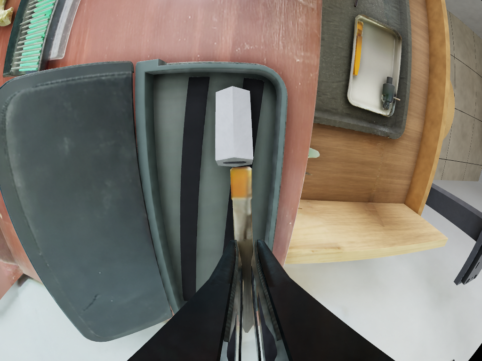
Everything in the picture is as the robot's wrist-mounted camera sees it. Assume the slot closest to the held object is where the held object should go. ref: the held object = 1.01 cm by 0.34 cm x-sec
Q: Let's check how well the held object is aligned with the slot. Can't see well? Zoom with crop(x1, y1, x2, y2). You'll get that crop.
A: crop(180, 130, 290, 240)
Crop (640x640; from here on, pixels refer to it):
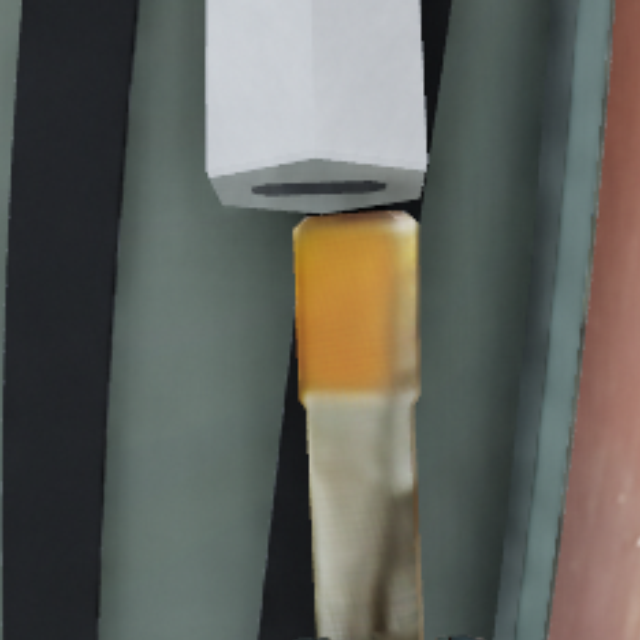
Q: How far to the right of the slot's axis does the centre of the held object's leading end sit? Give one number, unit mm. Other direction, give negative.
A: 2.9
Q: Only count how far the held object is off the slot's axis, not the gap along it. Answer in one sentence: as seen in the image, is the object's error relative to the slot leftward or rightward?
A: Its error is rightward.
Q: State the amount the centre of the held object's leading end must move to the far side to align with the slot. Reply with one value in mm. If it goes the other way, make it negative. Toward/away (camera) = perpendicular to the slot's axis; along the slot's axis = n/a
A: -0.5
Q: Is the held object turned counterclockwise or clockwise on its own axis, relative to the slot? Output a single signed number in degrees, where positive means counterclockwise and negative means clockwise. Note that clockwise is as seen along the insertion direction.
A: 16
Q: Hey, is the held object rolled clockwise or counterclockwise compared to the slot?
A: Counterclockwise
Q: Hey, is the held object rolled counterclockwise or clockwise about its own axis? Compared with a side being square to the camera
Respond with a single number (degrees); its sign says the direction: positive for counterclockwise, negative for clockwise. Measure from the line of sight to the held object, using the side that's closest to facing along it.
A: 15
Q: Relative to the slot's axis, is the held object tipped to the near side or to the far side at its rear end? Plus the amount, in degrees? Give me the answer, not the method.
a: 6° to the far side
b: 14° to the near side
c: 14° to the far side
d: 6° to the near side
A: a
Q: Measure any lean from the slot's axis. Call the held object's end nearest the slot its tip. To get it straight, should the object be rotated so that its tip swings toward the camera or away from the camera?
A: Away from the camera
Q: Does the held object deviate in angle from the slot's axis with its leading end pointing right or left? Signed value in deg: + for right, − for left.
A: 0
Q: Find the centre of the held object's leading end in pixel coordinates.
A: (355, 215)
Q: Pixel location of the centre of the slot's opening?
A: (318, 188)
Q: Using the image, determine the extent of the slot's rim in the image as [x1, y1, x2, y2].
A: [250, 180, 386, 195]
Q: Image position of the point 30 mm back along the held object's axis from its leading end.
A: (369, 586)
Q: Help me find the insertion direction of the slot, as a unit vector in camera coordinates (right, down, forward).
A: [-0.03, -0.99, 0.15]
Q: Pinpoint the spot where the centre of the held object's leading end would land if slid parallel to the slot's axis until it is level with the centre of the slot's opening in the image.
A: (354, 189)
